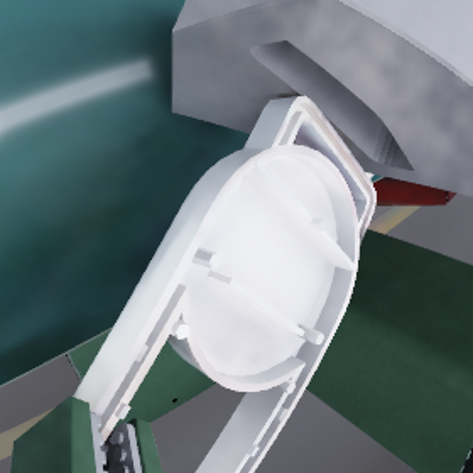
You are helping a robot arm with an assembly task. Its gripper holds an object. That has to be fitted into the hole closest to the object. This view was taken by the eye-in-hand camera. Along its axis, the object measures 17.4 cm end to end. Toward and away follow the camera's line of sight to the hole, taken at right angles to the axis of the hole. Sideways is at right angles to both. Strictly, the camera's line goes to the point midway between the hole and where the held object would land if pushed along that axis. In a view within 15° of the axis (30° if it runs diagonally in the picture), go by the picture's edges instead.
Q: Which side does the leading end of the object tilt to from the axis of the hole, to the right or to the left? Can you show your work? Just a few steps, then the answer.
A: Leading end at (332, 146)
50 mm back along its center line: (257, 305)
If it were straight, that would be at (265, 309)
The difference has a component of 8.5 px to the left
At about 3.67 px/mm, that's 8.5 / 3.67 = 2.3 mm
Its tail end leans asin(2.3 / 50) = 3° that way, so its leading end points to the right
Final answer: Right
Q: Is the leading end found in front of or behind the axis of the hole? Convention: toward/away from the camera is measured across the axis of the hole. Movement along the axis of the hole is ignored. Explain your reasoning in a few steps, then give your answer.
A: Leading end at (332, 146), hole at (349, 114)
Gap along the axis ≈ 6.4 mm
Pushed straight in, it lands at (338, 126)
Its miss has a component of 14.6 px away from the viewer
Scale that way ≈ 1.28 px/mm
Offset = 14.6 / 1.28 = 11.4 mm
Final answer: Behind
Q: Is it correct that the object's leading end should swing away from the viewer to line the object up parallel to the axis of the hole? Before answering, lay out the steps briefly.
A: If it were straight, the object would be seen about 73° from end-on
It's seen about 60° from end-on
Its tail end leans 73 - 60 = 13° toward the viewer, so its leading end points away from the viewer
Final answer: No
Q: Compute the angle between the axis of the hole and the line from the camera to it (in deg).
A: 68°
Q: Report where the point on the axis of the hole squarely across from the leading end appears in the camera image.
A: (342, 136)
